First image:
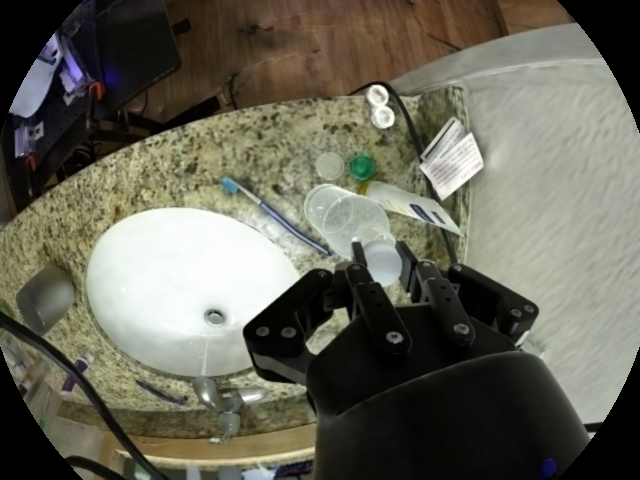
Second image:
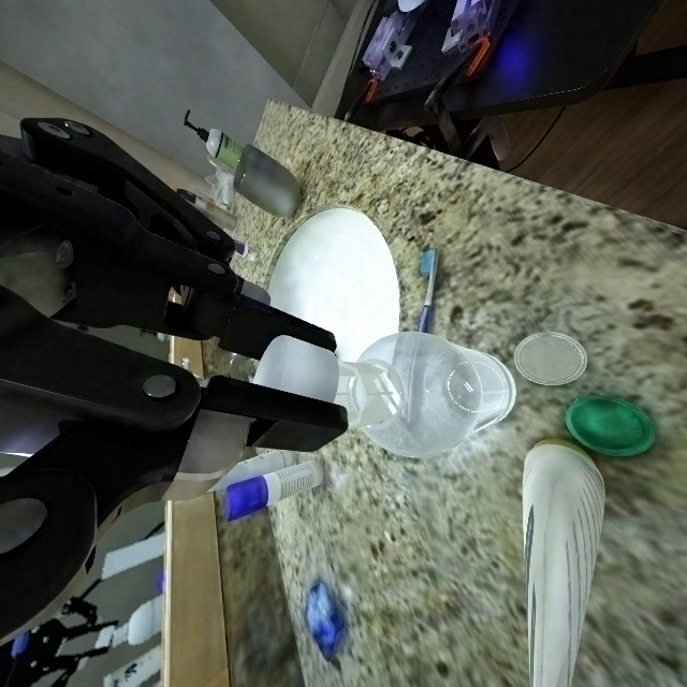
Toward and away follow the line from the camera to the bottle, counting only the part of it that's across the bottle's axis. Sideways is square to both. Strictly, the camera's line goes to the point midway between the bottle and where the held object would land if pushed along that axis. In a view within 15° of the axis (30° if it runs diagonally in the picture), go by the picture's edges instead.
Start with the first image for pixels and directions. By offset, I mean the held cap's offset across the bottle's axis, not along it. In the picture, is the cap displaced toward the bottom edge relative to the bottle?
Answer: Yes

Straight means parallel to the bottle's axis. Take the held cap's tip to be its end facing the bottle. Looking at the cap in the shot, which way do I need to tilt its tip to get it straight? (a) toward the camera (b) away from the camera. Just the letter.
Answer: a

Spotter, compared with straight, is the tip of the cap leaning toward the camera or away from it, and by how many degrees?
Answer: Away from the camera, 12°

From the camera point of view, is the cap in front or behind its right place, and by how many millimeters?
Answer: In front, 1 mm

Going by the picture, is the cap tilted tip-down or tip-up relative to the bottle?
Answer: tip-up

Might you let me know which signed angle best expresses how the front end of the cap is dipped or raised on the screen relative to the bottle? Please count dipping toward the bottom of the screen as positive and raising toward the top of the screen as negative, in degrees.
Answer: -12°

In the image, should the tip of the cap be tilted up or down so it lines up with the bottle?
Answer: down
